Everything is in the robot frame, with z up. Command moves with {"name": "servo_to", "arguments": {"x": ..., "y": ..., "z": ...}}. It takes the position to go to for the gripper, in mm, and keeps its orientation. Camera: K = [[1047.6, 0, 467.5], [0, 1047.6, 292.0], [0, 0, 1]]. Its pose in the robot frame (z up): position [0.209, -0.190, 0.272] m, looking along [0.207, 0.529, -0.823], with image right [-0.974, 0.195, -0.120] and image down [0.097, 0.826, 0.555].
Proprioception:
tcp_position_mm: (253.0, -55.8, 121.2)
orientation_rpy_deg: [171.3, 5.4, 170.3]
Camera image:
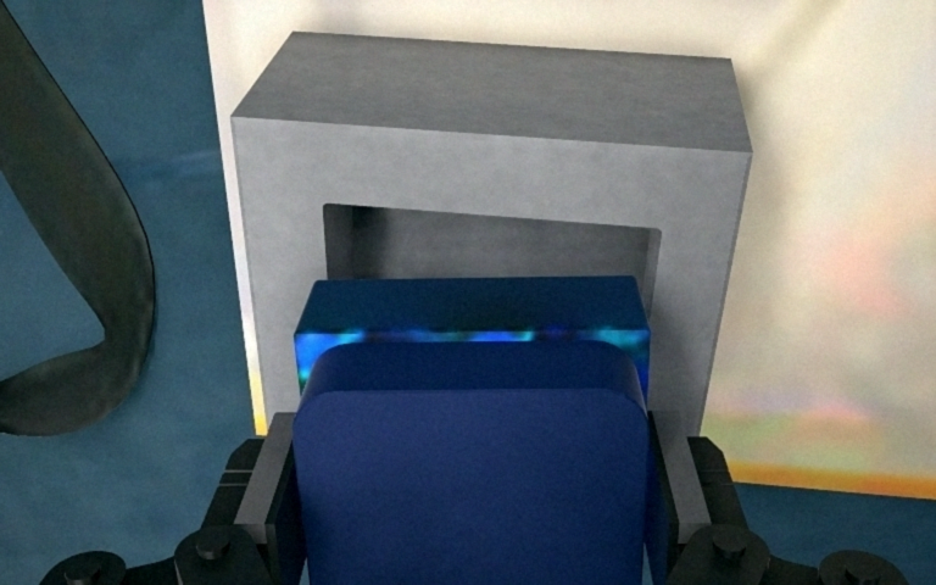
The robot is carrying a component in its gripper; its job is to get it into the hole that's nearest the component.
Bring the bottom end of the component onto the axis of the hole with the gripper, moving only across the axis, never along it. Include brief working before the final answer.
Now at (253.0, -55.8, 121.2)
Move by (-2.6, -10.1, 0.0)
x: 253.0 - 2.6 = 250.4
y: -55.8 - 10.1 = -65.9
z: 121.2 + 0.0 = 121.2
Answer: {"name": "servo_to", "arguments": {"x": 250.4, "y": -65.9, "z": 121.2}}
